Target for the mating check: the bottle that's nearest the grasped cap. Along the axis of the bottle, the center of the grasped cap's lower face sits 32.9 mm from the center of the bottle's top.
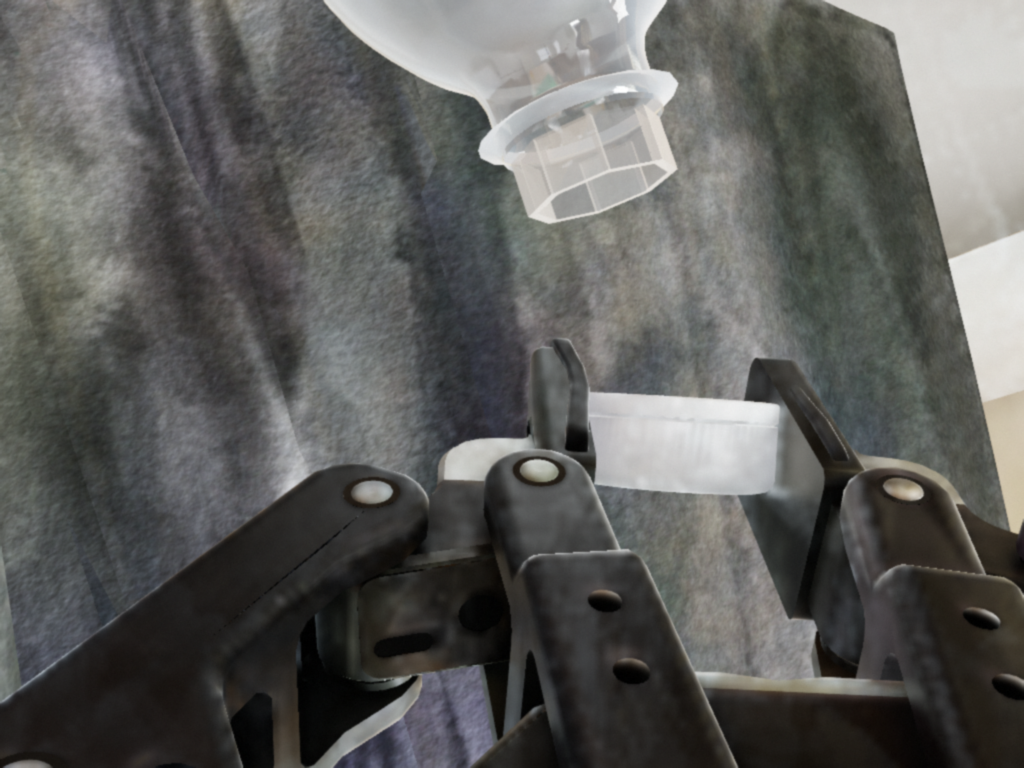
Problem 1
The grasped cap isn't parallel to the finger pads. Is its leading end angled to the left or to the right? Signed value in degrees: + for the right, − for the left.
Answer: 0.5
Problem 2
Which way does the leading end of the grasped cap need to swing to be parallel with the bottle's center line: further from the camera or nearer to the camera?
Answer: Further
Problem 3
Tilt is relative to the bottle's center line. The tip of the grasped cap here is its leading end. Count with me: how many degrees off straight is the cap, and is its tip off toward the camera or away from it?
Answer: 1.9 degrees, toward the camera.
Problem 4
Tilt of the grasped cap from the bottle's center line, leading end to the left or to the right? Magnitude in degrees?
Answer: 22.0° right
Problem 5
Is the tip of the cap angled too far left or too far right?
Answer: Too far right
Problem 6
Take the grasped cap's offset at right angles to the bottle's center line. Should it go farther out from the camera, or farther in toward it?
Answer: Farther out from the camera, 7.5 mm.
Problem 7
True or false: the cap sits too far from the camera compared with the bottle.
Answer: False
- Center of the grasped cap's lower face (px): [674, 398]
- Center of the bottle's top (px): [603, 193]
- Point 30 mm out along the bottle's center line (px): [668, 382]
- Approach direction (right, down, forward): [-0.31, -0.94, 0.11]
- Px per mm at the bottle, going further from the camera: 1.6
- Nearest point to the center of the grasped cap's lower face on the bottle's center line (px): [675, 401]
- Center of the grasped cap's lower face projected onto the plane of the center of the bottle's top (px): [599, 180]
